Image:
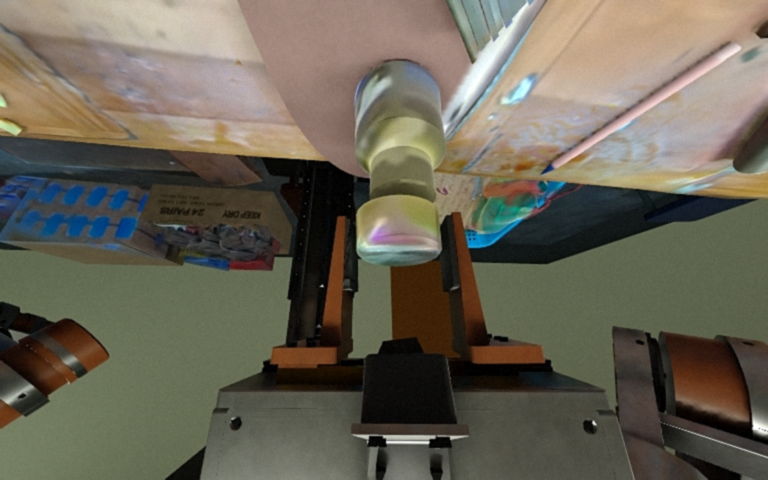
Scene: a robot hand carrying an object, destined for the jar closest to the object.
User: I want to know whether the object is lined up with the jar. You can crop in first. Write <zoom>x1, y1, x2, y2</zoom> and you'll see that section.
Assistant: <zoom>310, 160, 470, 320</zoom>
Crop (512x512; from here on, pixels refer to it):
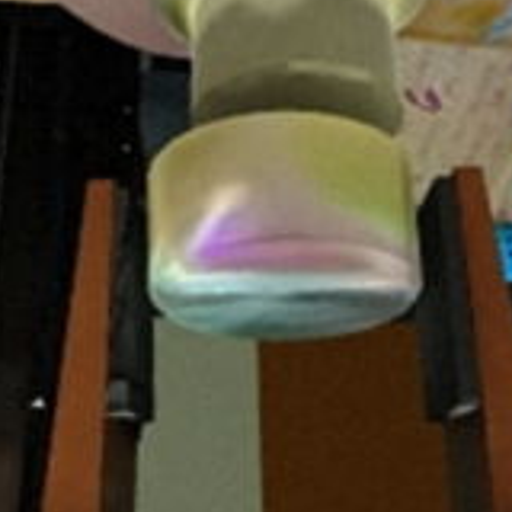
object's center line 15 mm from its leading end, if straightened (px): (282, 263)
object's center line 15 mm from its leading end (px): (282, 263)
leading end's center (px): (279, 185)
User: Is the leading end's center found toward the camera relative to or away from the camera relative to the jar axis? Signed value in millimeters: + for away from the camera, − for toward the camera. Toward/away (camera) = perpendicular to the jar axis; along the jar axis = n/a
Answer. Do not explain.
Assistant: 3
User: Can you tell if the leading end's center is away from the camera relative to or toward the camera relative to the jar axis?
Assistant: away
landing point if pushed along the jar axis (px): (276, 135)
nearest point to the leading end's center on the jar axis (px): (300, 176)
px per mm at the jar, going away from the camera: 2.9
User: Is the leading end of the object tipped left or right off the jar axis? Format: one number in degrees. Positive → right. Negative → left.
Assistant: 0
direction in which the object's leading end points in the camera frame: [-0.01, -0.93, 0.37]
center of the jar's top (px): (297, 124)
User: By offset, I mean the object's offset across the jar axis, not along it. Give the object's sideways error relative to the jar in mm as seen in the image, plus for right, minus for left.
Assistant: -4 mm
